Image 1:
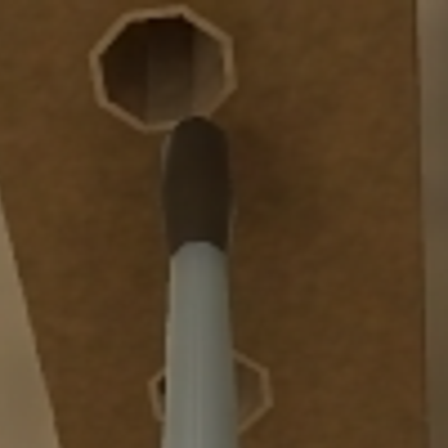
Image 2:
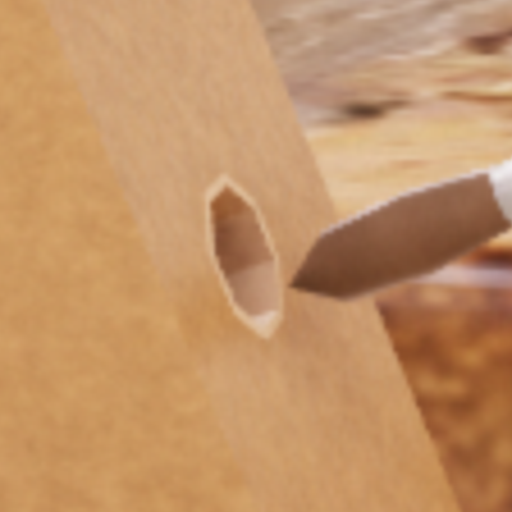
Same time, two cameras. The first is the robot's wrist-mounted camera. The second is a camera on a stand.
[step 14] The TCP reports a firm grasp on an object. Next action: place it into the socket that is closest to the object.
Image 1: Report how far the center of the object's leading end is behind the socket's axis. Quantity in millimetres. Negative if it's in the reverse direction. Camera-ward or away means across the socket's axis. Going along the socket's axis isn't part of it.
3.4
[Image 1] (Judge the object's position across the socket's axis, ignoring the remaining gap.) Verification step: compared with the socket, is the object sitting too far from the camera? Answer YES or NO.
YES
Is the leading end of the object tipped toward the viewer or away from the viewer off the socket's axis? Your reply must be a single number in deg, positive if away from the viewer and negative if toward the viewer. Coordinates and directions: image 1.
4
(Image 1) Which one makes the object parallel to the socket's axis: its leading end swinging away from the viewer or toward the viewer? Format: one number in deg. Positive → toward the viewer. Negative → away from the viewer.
4
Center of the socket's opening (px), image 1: [163, 71]
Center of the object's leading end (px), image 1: [196, 115]
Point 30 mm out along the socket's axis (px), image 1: [162, 348]
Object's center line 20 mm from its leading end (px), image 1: [199, 280]
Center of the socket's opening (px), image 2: [244, 256]
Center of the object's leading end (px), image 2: [287, 287]
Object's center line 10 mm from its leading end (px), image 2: [406, 237]
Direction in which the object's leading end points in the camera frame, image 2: [-0.87, 0.39, 0.29]
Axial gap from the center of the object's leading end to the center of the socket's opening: 1.2 mm
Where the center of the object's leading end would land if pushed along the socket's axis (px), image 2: [272, 292]
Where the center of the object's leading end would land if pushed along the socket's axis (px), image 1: [195, 105]
